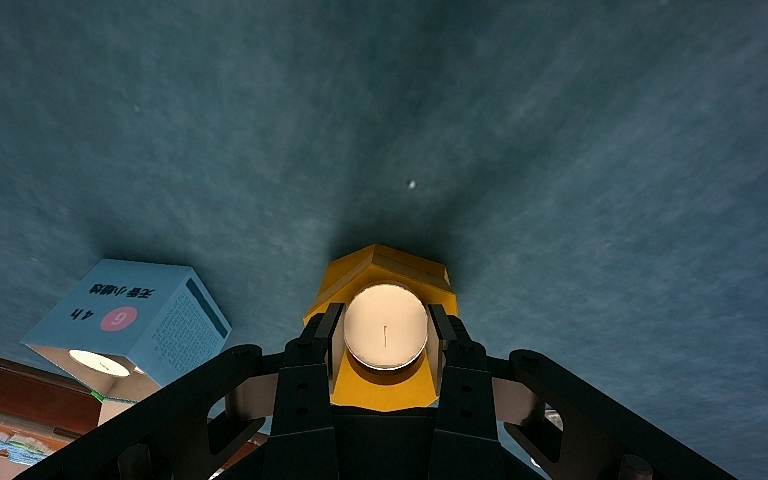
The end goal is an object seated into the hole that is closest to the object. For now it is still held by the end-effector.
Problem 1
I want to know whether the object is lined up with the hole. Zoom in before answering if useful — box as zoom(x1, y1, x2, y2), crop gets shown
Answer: zoom(280, 220, 530, 470)
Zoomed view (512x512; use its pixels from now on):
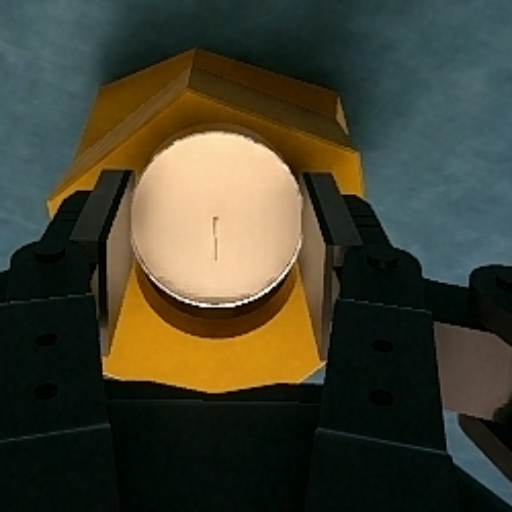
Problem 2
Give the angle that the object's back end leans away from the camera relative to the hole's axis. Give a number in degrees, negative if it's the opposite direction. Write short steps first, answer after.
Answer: If it were straight, the object would be seen about 21° from end-on
It's seen about 14° from end-on
Its back end leans 21 - 14 = 7° closer to the camera, so its leading end points farther from the camera
Answer: -7
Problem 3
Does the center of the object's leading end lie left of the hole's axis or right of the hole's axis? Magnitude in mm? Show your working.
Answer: Leading end at (216, 202), hole at (216, 262)
Gap along the axis ≈ 4.6 mm
Pushed straight in, it lands at (216, 195)
Its miss has a component of 0.4 px left
Scale that way ≈ 4.08 px/mm
Offset = 0.4 / 4.08 = 0.1 mm
Answer: Left, 0.1 mm
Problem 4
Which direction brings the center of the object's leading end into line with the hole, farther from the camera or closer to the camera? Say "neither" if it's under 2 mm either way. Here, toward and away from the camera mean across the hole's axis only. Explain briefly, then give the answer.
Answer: Leading end at (216, 202), hole at (216, 262)
Gap along the axis ≈ 4.6 mm
Pushed straight in, it lands at (216, 195)
Its miss has a component of 67.4 px closer to the camera
Scale that way ≈ 3.89 px/mm
Offset = 67.4 / 3.89 = 17.3 mm
Answer: Farther
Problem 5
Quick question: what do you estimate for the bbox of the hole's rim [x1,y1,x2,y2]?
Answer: [134, 183, 298, 339]
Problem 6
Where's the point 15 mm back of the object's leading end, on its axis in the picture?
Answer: (216, 219)
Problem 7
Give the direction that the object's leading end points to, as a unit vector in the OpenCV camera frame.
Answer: [0.01, -0.02, 1.00]
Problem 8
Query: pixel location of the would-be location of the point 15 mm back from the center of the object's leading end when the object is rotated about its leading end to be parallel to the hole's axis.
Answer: (216, 227)
